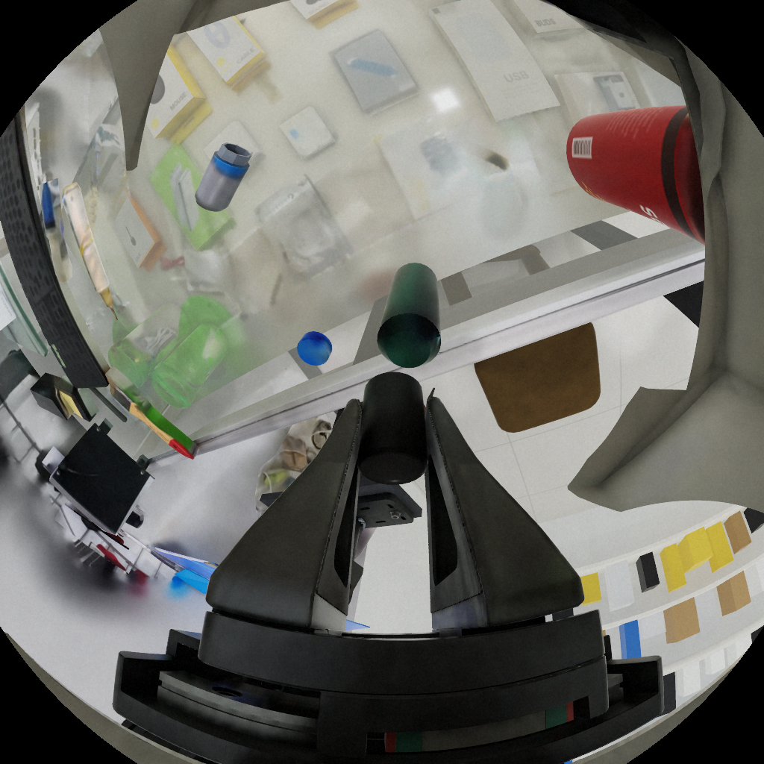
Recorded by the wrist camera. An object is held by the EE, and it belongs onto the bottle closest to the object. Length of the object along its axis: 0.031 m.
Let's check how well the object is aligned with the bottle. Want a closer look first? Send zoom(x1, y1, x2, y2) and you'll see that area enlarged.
zoom(300, 280, 500, 480)
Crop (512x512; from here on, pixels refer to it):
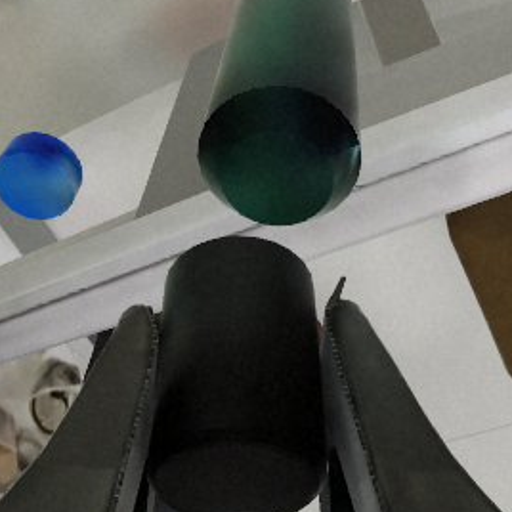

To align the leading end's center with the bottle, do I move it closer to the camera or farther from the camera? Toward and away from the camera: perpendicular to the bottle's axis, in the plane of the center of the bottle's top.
closer

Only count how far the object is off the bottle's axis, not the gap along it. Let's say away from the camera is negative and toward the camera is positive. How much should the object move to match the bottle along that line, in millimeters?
+0.7 mm

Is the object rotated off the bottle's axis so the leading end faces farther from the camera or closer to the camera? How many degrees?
closer, 3°

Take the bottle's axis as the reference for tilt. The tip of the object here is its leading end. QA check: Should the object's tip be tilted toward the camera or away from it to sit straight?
The tip should be tilted 3° away from the camera.

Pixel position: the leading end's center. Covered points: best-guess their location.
(239, 291)

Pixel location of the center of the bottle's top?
(276, 180)

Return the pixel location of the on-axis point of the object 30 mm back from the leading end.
(236, 476)

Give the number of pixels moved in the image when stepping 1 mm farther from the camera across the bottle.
5.0

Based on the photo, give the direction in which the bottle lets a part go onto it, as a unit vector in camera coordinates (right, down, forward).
[0.13, -0.64, 0.76]

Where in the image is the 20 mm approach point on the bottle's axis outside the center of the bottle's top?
(267, 256)

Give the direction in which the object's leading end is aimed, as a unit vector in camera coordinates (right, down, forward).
[0.03, -0.68, 0.73]

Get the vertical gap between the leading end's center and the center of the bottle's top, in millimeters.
27.6 mm

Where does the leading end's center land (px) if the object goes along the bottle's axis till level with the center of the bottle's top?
(256, 181)

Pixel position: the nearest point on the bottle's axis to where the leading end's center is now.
(263, 291)

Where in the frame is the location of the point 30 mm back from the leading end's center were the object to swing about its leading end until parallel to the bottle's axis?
(211, 466)
